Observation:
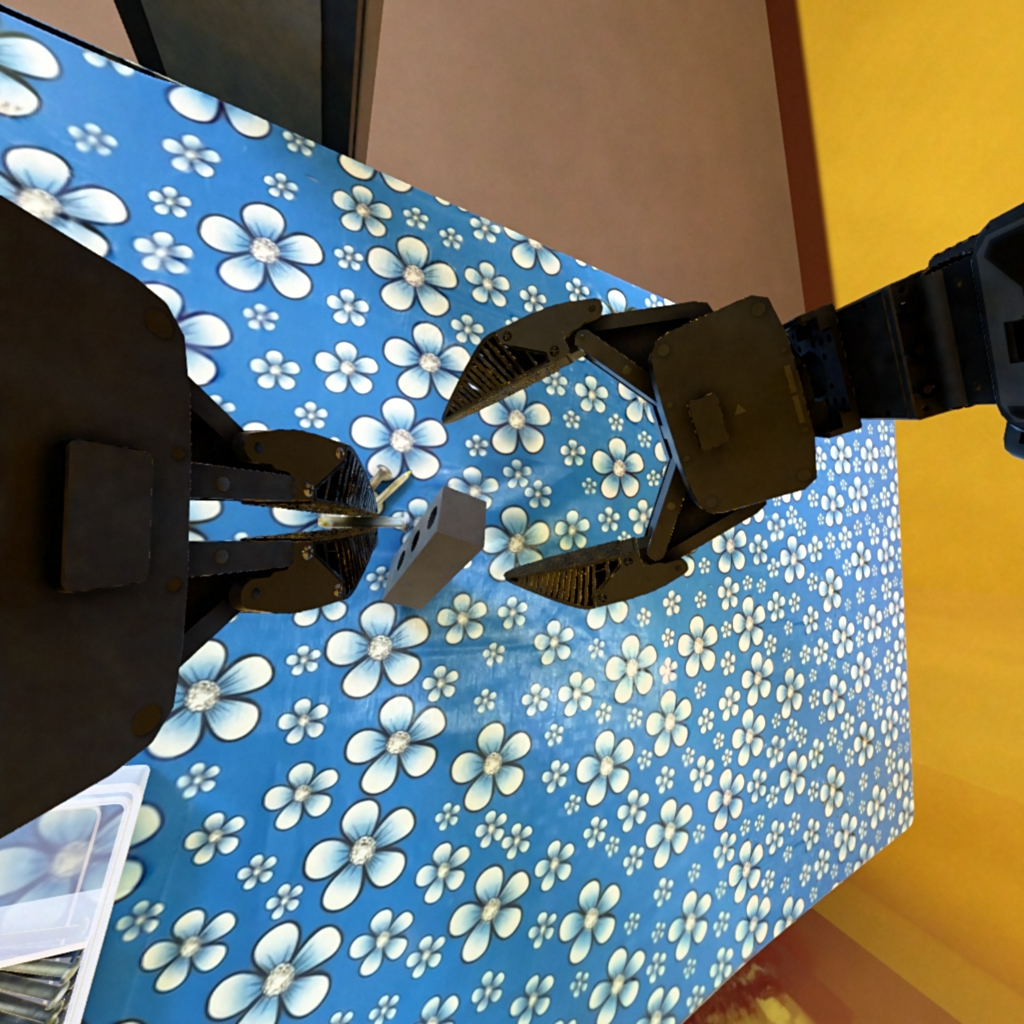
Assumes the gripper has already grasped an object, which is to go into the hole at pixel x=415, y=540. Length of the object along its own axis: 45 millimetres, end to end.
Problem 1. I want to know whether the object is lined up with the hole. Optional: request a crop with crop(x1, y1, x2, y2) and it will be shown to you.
crop(340, 450, 490, 600)
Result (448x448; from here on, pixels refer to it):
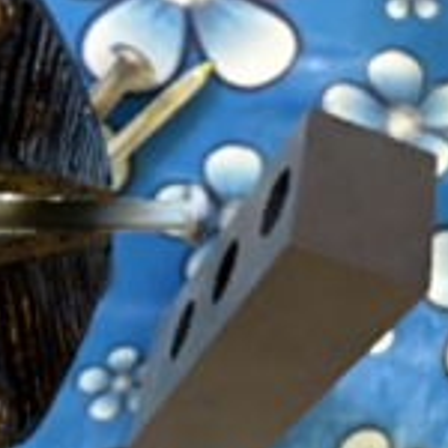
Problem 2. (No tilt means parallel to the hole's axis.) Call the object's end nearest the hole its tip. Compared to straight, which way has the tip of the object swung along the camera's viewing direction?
Away from the camera
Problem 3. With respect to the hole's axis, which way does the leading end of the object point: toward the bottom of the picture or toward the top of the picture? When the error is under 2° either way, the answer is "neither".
Up
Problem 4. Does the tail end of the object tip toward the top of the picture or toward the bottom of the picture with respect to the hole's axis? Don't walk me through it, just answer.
Down
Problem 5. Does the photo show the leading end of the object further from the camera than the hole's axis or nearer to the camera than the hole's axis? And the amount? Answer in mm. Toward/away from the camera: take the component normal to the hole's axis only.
Hard to tell from this view: probably between 6.0 mm nearer and 6.0 mm further. A closer look or another angle would help.
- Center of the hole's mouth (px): x=225, y=271
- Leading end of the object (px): x=206, y=215
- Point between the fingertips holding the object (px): x=89, y=215
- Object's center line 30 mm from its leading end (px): x=33, y=215
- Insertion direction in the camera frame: [0.85, 0.33, 0.41]
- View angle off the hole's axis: 78°
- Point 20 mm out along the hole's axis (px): x=118, y=238
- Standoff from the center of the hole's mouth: 6.3 mm
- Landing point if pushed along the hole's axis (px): x=238, y=225
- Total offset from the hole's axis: 9.2 mm
